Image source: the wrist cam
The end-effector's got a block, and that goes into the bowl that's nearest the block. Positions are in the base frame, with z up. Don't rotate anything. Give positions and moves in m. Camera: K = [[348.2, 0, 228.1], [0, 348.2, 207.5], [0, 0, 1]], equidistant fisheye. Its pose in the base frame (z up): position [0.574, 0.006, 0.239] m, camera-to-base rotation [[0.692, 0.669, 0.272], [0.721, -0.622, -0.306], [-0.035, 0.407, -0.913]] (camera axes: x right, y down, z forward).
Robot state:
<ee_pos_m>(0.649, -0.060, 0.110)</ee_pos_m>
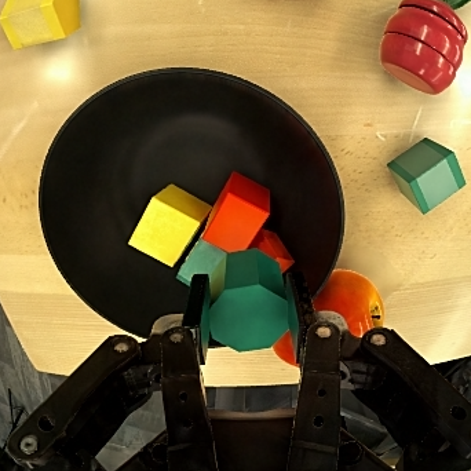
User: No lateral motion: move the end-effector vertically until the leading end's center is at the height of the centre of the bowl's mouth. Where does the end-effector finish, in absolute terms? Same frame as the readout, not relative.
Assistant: (0.649, -0.060, 0.106)
